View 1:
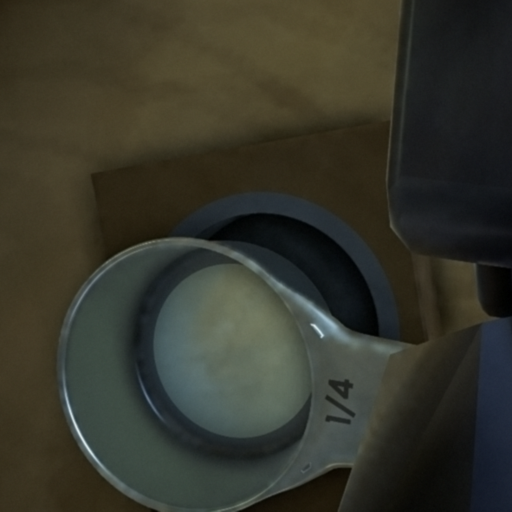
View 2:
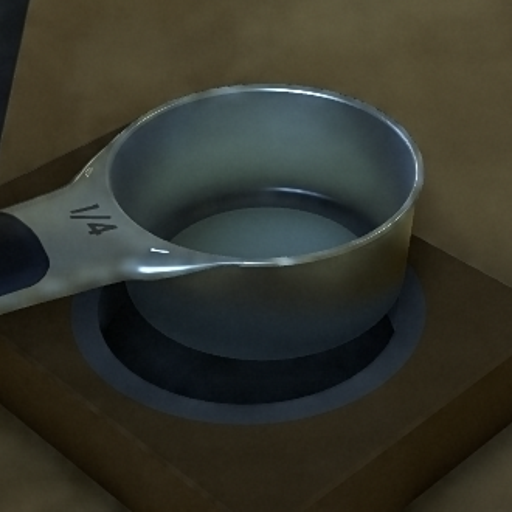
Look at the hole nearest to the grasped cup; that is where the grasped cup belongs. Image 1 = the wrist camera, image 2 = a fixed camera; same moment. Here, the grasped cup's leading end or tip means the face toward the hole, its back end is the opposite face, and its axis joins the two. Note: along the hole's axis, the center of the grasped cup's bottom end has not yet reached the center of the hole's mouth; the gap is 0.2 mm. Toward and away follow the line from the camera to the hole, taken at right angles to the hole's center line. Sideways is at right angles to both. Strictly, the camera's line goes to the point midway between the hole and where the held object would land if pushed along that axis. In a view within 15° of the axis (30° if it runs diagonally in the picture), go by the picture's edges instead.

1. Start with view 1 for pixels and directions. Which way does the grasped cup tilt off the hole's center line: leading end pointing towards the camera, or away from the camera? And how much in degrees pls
0 deg
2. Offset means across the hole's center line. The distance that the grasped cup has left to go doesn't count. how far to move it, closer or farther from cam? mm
closer, 8.9 mm
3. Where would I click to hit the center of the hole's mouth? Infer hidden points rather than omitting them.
(264, 331)
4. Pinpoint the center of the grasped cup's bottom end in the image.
(235, 350)
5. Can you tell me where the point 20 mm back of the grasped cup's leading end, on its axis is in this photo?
(195, 372)
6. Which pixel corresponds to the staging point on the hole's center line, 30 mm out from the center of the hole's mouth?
(203, 363)
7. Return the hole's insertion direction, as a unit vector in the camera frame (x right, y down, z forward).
[0.20, -0.08, 0.98]
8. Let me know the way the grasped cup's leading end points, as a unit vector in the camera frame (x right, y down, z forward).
[0.19, -0.08, 0.98]
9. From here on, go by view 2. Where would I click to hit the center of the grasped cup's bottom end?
(264, 274)
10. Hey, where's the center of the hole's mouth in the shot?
(248, 302)
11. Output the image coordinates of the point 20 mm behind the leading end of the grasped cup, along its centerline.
(262, 189)
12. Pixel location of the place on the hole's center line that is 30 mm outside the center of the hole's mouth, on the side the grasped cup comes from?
(245, 169)
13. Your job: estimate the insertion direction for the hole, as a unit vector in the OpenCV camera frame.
[0.02, 0.83, 0.55]
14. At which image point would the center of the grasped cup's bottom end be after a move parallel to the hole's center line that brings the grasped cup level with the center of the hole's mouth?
(264, 274)
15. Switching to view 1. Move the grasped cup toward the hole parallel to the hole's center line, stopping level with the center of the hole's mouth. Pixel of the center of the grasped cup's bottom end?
(235, 350)
